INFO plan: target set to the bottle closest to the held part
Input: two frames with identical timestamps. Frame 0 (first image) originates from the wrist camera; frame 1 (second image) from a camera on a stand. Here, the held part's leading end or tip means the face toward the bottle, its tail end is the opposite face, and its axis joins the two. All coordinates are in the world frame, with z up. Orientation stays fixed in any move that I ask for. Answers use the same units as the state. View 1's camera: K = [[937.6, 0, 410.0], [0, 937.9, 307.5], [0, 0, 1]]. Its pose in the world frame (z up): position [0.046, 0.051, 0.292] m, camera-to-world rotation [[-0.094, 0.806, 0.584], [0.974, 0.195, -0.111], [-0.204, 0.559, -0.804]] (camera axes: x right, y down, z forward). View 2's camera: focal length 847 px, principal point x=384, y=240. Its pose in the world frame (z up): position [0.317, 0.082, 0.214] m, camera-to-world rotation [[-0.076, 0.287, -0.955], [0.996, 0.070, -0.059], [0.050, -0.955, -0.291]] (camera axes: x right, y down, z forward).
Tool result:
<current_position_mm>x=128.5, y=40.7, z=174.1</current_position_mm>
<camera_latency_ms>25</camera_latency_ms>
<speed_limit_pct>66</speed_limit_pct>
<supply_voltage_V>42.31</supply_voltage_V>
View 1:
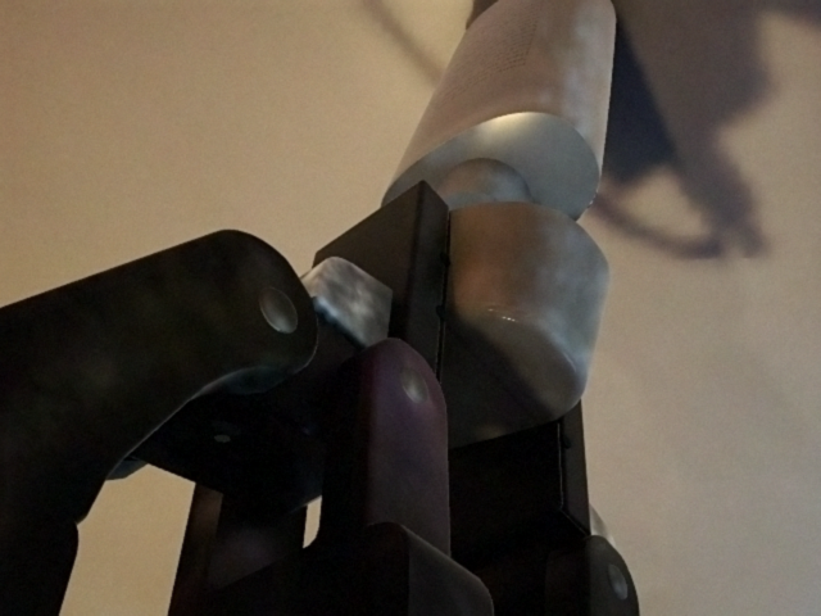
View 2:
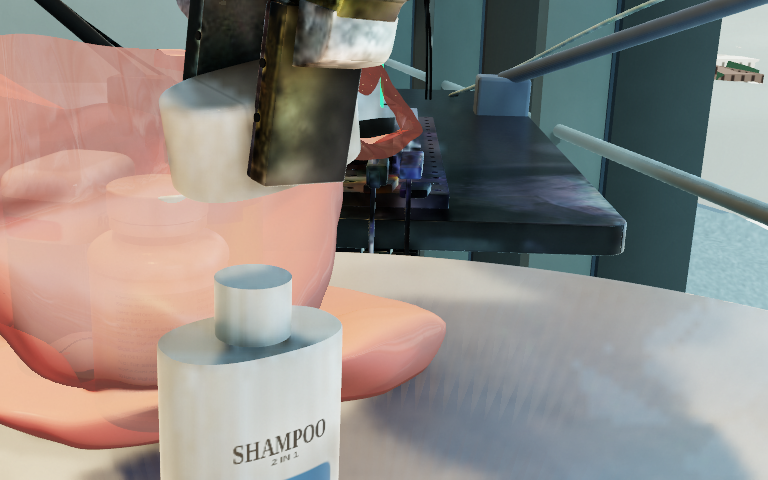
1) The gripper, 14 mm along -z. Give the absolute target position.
x=128.5, y=40.7, z=160.1
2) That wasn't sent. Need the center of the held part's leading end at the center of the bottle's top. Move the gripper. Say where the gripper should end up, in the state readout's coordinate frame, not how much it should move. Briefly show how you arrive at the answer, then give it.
Now at x=128.5, y=40.7, z=174.1
Move by x=6.4, y=-2.3, z=-25.3
x: 128.5 + 6.4 = 134.9
y: 40.7 - 2.3 = 38.4
z: 174.1 - 25.3 = 148.8
So: x=134.9, y=38.4, z=148.8
